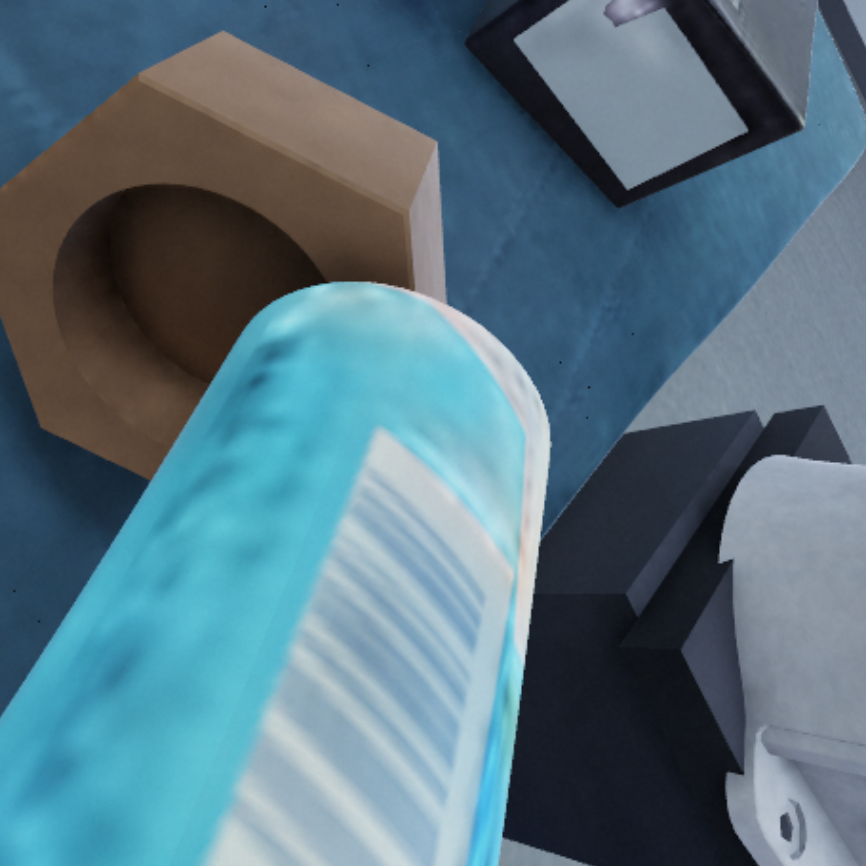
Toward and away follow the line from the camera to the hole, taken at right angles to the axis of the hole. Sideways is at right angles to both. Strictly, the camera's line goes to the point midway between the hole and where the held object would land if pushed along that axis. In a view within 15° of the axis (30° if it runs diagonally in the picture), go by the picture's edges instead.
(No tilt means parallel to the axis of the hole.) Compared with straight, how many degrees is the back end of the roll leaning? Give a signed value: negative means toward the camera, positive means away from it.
+8°

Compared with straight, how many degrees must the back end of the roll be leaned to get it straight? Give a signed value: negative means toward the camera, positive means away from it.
-8°

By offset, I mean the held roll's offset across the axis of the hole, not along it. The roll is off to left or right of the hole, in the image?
Right

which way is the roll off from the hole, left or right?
right

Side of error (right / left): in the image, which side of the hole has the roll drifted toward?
Right
